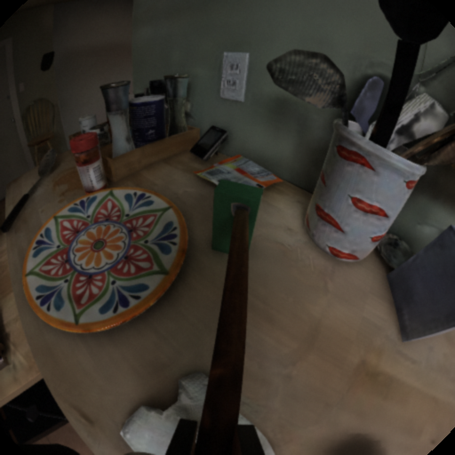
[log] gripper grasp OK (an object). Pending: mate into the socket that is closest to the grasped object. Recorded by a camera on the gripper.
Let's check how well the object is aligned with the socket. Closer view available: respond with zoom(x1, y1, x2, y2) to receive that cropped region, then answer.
zoom(180, 170, 280, 270)
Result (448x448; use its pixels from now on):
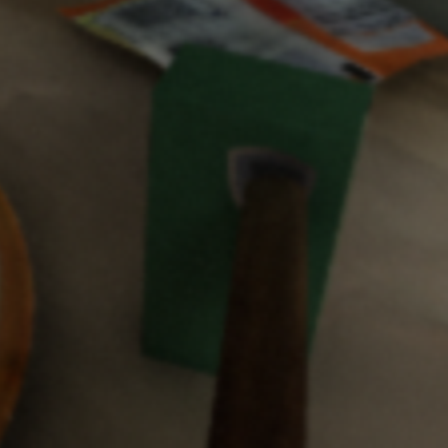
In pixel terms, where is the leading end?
(273, 198)
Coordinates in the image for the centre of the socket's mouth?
(269, 182)
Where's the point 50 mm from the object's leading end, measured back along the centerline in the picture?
(264, 320)
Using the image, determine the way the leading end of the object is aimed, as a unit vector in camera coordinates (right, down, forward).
[0.09, -0.53, 0.84]
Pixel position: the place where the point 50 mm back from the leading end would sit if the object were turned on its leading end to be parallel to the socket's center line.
(213, 346)
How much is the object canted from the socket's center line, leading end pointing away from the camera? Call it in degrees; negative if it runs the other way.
12.8
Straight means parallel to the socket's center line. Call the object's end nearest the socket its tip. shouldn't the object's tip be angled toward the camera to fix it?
yes
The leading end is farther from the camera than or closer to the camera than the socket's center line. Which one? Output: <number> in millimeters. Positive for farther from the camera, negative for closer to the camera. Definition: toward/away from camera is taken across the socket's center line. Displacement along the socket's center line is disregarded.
2
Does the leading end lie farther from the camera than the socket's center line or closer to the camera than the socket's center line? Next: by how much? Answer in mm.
Farther, 2 mm
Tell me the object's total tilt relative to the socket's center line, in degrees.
15.1°
